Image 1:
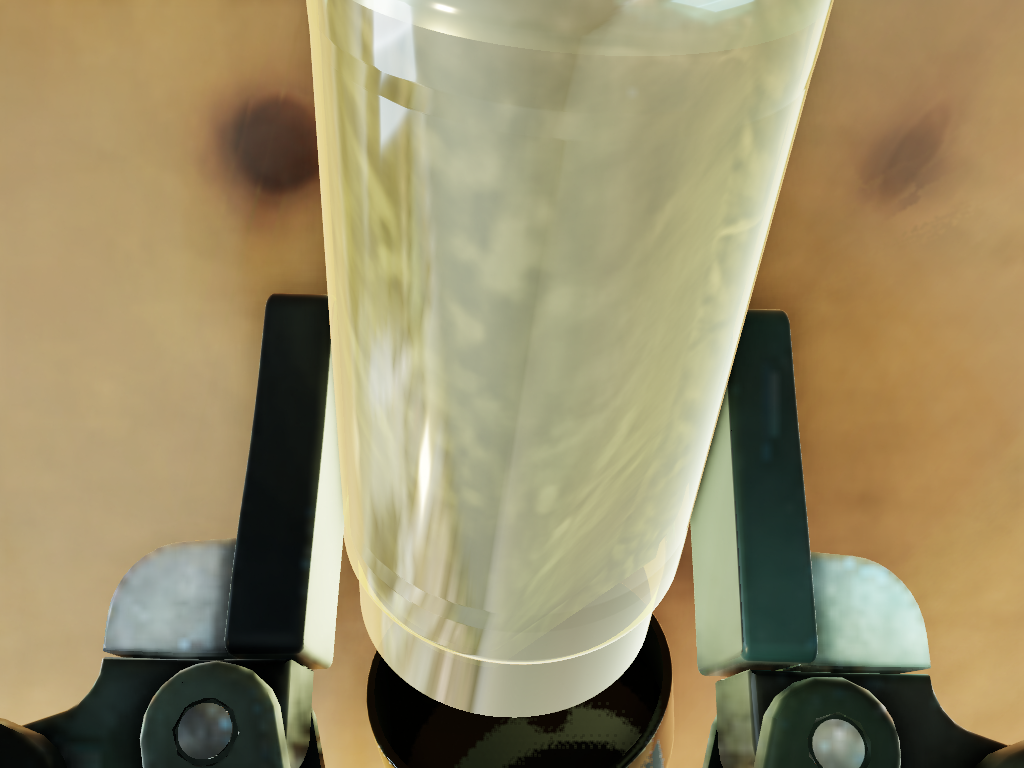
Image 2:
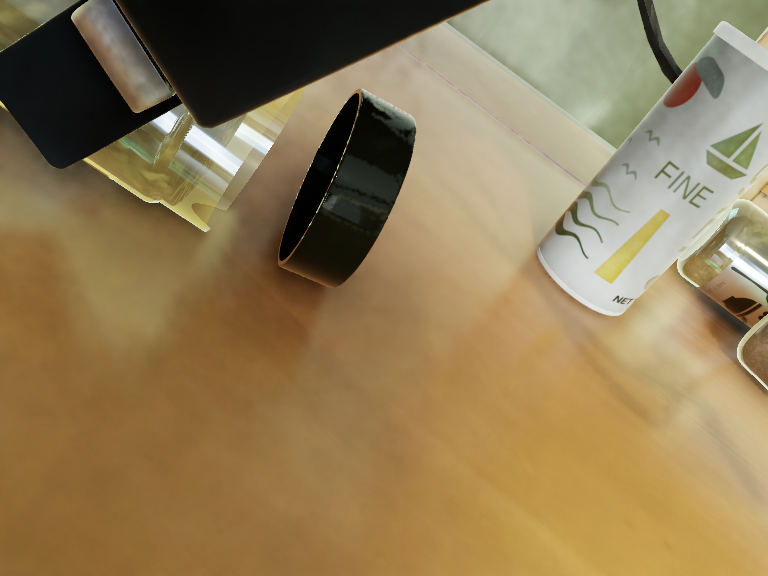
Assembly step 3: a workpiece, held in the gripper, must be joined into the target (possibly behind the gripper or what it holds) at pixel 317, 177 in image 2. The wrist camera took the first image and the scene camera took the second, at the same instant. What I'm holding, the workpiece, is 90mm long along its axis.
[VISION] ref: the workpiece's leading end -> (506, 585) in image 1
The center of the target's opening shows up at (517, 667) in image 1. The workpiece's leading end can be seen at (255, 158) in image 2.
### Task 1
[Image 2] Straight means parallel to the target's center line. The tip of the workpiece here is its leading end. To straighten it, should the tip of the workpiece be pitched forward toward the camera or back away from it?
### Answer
The tip should be pitched back away from the camera.
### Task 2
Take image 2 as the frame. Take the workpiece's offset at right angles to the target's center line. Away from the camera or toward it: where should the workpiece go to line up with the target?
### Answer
Toward it
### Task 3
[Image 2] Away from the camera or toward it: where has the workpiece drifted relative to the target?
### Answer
Away from it
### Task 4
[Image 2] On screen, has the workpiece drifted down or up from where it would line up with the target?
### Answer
Down
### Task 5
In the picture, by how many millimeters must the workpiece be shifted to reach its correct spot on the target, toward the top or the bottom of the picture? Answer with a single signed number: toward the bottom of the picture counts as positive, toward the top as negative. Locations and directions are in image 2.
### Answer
-2.1 mm
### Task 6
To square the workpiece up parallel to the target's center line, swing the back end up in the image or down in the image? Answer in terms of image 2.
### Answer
down
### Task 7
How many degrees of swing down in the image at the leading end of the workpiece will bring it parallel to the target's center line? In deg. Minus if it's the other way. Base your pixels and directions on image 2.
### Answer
-10
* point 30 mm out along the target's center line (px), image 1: (488, 512)
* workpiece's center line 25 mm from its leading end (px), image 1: (519, 455)
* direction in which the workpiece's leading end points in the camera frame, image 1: [-0.07, 0.76, 0.64]
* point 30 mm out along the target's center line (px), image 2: (190, 116)
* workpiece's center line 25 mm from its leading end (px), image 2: (158, 90)
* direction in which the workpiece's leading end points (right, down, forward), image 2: [0.81, 0.55, 0.18]
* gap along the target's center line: 14.0 mm
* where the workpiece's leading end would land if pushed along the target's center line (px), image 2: (312, 185)
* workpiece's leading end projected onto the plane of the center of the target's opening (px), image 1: (518, 652)
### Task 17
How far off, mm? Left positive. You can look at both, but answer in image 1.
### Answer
-0.6 mm
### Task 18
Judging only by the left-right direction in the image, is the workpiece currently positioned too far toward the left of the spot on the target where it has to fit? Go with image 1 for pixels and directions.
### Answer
No
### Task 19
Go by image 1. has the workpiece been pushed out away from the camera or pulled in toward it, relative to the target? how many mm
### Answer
pushed out away from the camera, 2.5 mm
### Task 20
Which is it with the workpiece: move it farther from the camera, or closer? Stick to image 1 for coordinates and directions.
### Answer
Move it closer to the camera, 2.5 mm.
